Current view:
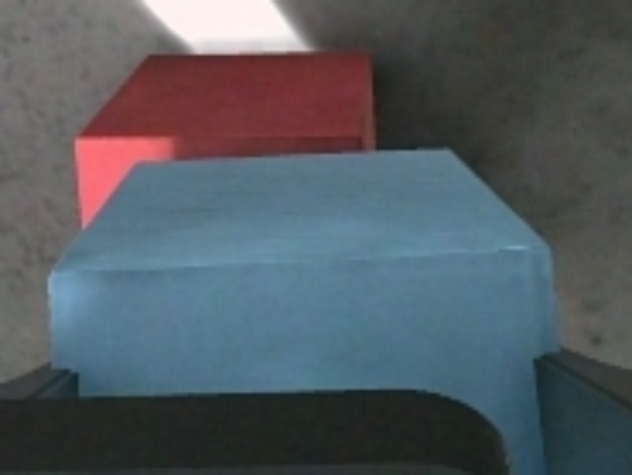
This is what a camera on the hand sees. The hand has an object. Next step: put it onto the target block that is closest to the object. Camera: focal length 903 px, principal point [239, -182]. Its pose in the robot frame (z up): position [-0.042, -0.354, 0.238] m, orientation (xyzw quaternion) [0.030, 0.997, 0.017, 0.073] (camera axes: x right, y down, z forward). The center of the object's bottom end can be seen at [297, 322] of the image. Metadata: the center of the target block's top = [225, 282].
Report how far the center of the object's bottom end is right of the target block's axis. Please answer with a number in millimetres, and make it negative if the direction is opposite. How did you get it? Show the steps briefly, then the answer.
Leading end at [297, 322], target block at [225, 282]
Gap along the axis ≈ 13.4 mm
Pushed straight on, it lands at [303, 283]
Its miss has a component of 76.6 px right
Scale that way ≈ 4.96 px/mm
Offset = 76.6 / 4.96 = 15.4 mm
Answer: +15.4
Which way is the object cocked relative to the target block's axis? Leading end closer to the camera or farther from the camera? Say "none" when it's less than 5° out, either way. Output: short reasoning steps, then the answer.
If it were straight, the object would be seen about 32° from end-on
It's seen about 20° from end-on
Its back end leans 32 - 20 = 12° closer to the camera, so its leading end points farther from the camera
Answer: Farther
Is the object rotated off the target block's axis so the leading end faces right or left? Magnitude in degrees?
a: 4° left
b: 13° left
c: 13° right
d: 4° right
a
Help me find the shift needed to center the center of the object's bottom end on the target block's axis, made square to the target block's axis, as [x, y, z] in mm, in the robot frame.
[16.0, 0.1, 0.0]
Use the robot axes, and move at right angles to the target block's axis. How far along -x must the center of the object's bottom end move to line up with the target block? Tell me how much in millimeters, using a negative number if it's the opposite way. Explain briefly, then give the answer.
Move right ≈ -15.4 mm, along [-0.96, 0.26, 0.00]
Move farther from the camera ≈ 4.3 mm, along [0.26, 0.96, 0.00]
x: -15.4 × -0.96 + 4.3 × 0.26 = 15.9 mm
Answer: -15.9
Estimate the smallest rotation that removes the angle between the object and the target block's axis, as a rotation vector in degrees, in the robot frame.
[-11, 7, 0]
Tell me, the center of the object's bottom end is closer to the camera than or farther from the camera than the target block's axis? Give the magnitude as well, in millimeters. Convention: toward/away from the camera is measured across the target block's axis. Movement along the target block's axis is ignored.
4.3 mm closer
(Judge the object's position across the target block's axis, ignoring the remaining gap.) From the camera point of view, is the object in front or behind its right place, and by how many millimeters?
In front, 4.3 mm
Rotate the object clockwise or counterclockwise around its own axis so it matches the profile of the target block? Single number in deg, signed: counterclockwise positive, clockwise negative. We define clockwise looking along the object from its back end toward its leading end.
0
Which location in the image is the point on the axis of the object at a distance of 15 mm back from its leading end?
[301, 357]
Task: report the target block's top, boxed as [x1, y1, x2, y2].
[74, 135, 382, 433]
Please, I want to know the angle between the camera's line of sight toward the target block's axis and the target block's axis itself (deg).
31
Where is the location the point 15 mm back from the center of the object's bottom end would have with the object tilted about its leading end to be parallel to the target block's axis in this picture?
[290, 374]
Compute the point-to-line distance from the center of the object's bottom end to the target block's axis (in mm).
16.0
